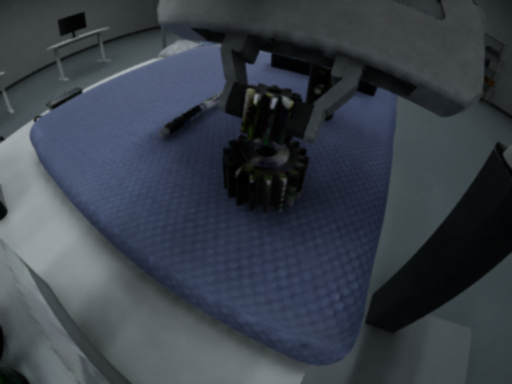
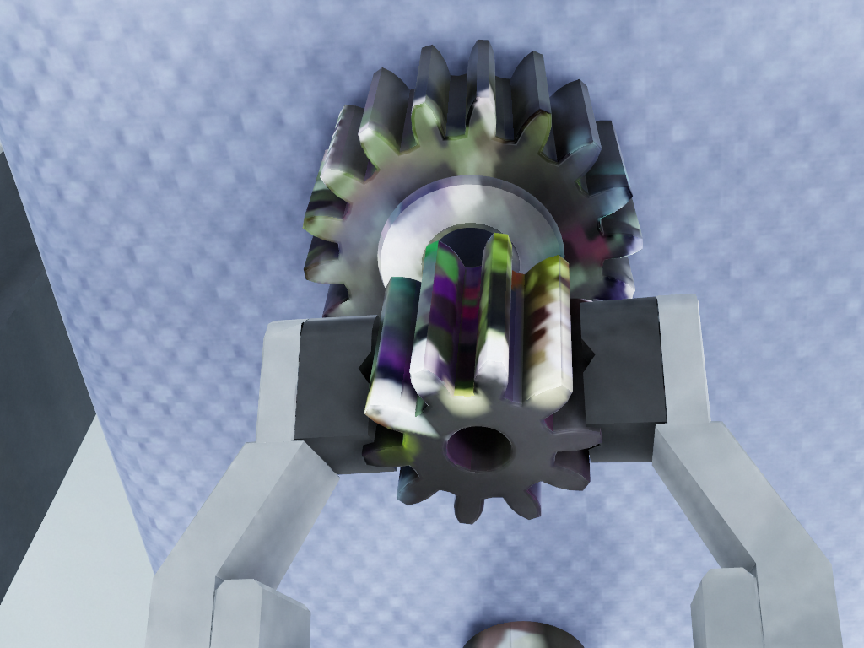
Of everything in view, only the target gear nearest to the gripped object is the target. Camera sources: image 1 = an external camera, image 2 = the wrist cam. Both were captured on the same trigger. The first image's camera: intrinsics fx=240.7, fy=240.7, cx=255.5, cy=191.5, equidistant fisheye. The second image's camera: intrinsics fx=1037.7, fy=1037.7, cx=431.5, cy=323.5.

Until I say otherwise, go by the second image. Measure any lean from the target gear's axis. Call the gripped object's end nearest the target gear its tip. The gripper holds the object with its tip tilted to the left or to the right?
The tip is tilted to the right.
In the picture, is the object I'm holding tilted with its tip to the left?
No
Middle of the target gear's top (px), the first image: [266, 149]
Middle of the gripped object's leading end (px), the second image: [486, 317]
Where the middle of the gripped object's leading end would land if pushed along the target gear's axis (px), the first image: [265, 145]
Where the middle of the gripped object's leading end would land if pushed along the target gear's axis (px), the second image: [486, 285]
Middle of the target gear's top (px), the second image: [470, 266]
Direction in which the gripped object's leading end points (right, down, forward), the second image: [0.08, -0.66, 0.75]
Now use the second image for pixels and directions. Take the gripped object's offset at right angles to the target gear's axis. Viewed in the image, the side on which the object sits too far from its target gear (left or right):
Right
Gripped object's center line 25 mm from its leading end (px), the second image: [478, 450]
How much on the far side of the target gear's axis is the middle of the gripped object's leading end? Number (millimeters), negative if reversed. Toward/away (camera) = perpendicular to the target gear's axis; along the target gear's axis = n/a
+3.2
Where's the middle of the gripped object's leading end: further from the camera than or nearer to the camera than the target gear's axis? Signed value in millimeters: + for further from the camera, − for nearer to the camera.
+3.2
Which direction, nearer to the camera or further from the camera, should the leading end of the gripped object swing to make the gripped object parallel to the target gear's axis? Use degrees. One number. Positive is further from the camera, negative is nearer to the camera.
+8
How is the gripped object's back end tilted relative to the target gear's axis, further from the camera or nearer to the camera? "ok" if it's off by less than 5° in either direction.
Further
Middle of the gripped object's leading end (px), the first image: [266, 133]
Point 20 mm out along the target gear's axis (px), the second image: [468, 343]
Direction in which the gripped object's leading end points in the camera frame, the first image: [-0.15, 0.76, 0.63]
